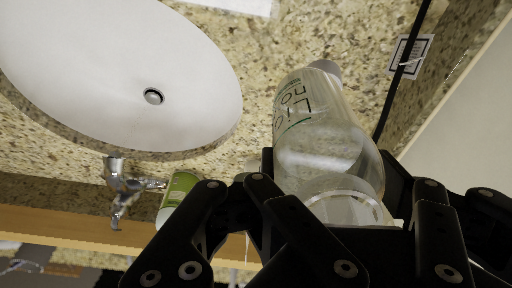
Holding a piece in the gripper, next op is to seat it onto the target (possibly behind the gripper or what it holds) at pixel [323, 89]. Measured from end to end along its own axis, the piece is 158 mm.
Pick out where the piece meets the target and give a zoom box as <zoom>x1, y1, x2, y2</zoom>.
<zoom>200, 20, 410, 230</zoom>
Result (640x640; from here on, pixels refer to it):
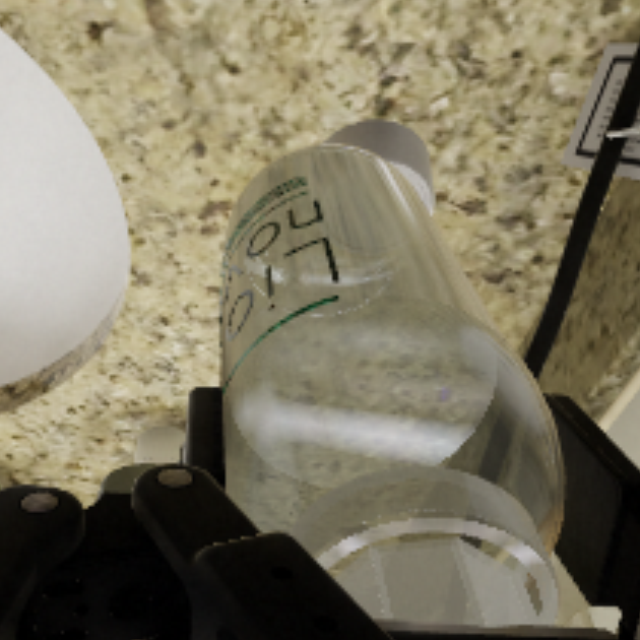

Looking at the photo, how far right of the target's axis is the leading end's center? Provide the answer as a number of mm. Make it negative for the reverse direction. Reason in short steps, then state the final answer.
Leading end at [322, 236], target at [375, 210]
Gap along the axis ≈ 7.4 mm
Pushed straight on, it lands at [320, 221]
Its miss has a component of 55.3 px left
Scale that way ≈ 3.53 px/mm
Offset = 55.3 / 3.53 = 15.7 mm
Answer: -15.7

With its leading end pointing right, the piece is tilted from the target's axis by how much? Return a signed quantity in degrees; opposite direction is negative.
-4

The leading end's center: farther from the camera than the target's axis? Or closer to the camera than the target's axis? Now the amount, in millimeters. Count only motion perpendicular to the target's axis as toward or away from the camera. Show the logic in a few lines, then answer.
Leading end at [322, 236], target at [375, 210]
Gap along the axis ≈ 7.4 mm
Pushed straight on, it lands at [320, 221]
Its miss has a component of 0.8 px farther from the camera
Scale that way ≈ 2.84 px/mm
Offset = 0.8 / 2.84 = 0.3 mm
Answer: 0.3 mm farther

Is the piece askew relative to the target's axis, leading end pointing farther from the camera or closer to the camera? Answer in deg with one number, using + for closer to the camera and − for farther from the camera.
-13

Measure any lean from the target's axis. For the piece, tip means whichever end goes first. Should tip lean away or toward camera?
toward
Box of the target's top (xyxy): [318, 161, 433, 256]
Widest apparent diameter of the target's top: 119 px
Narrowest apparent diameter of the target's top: 94 px
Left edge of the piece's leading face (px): [229, 255]
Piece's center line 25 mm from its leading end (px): [331, 273]
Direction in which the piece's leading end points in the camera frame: [0.05, -0.53, 0.85]
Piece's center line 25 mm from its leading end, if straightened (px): [328, 291]
